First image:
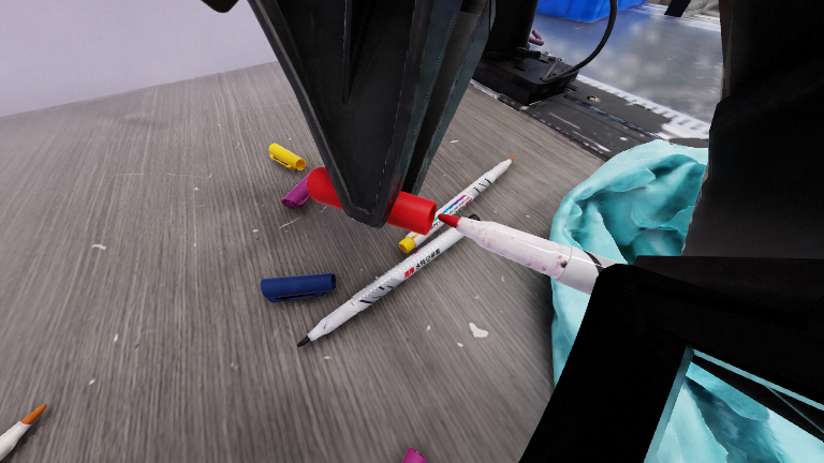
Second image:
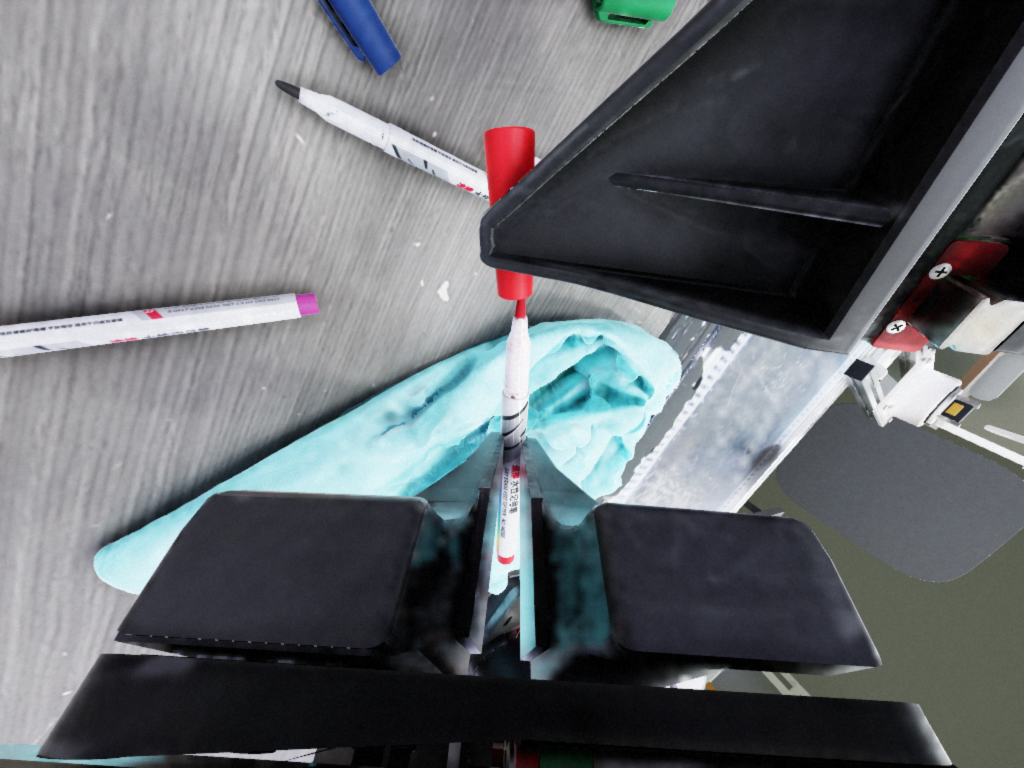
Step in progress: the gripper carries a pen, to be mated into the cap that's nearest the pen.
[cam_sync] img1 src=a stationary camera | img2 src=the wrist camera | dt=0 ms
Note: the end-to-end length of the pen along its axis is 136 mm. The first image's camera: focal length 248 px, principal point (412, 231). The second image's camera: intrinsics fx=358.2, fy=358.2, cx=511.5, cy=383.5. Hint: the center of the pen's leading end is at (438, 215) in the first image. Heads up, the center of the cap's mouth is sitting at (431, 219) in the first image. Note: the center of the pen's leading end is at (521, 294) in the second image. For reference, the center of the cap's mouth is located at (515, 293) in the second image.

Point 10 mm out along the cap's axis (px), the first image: (462, 229)
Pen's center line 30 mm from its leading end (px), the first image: (538, 254)
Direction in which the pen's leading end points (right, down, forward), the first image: [-0.86, -0.36, 0.37]
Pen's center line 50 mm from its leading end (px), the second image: (513, 422)
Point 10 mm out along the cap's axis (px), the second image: (516, 322)
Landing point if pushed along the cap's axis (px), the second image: (521, 290)
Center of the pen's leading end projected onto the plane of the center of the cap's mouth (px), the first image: (433, 214)
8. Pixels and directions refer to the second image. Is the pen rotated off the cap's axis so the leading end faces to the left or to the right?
Right
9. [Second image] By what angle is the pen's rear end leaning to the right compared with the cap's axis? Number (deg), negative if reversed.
-5.0
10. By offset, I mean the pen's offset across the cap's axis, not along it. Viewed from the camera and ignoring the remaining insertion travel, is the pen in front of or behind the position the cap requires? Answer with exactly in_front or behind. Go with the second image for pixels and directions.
behind
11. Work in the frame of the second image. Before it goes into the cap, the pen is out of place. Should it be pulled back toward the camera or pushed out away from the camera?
Pulled back
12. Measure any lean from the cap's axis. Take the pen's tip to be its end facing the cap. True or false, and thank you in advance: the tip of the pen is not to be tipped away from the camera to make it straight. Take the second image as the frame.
True
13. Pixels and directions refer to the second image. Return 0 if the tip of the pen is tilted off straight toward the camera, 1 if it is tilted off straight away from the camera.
1
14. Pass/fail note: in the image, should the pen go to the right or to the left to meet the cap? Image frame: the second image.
To the left
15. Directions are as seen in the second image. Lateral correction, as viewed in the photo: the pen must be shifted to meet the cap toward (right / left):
Left
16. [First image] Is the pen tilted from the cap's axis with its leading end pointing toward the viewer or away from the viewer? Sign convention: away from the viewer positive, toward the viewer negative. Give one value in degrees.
7.9
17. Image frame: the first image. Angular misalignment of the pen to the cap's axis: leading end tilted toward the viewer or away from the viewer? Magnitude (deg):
Away, 7.9°
